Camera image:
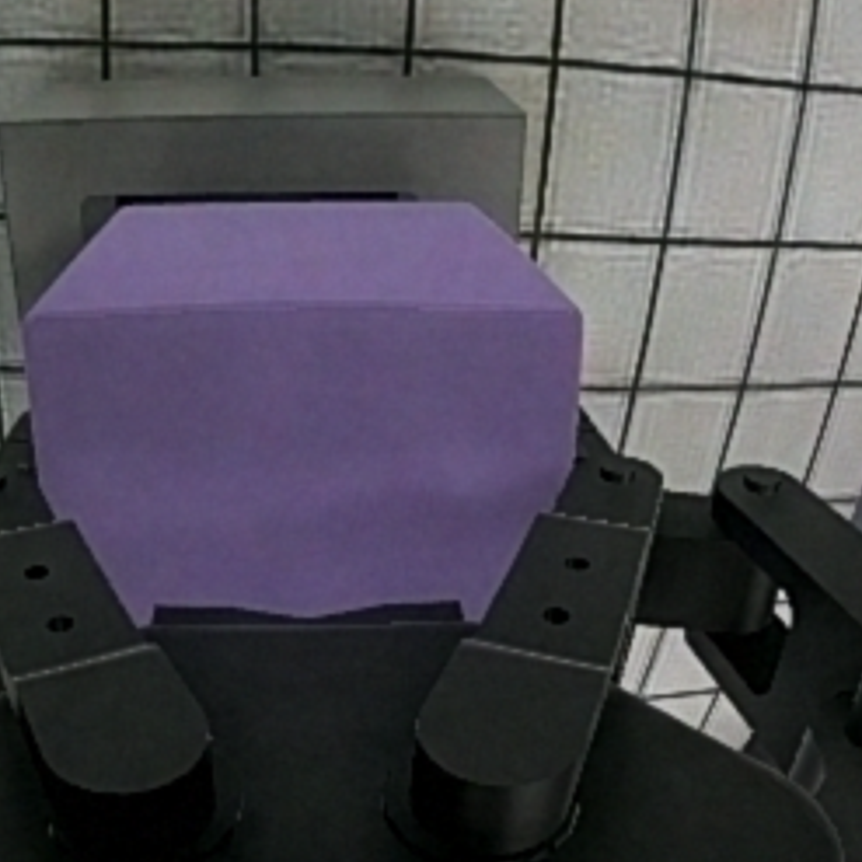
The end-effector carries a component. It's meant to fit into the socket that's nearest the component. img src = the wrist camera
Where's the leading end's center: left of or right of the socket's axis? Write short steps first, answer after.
Leading end at (301, 369), socket at (252, 345)
Gap along the axis ≈ 17.7 mm
Pushed straight in, it lands at (300, 331)
Its miss has a component of 47.2 px right
Scale that way ≈ 4.57 px/mm
Offset = 47.2 / 4.57 = 10.3 mm
So: Right

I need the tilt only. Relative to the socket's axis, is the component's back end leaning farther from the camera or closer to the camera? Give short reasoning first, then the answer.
If it were straight, the component would be seen about 29° from end-on
It's seen about 21° from end-on
Its back end leans 29 - 21 = 8° closer to the camera, so its leading end points farther from the camera
So: Closer

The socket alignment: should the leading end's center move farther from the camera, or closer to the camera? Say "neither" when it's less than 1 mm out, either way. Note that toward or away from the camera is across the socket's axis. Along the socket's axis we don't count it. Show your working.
Leading end at (301, 369), socket at (252, 345)
Gap along the axis ≈ 17.7 mm
Pushed straight in, it lands at (300, 331)
Its miss has a component of 16.1 px closer to the camera
Scale that way ≈ 4.08 px/mm
Offset = 16.1 / 4.08 = 3.9 mm
So: Farther

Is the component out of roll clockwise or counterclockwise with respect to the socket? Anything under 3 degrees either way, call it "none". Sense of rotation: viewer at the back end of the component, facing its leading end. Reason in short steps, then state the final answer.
Across its leading end, its midline runs from (128, 371) to (473, 365)
Matched to the socket, that would run from (128, 370) to (473, 366)
So it's rolled about 0°
So: none

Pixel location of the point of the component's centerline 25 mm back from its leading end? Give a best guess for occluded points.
(302, 421)

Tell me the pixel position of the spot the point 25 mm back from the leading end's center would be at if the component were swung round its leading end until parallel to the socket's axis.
(302, 437)
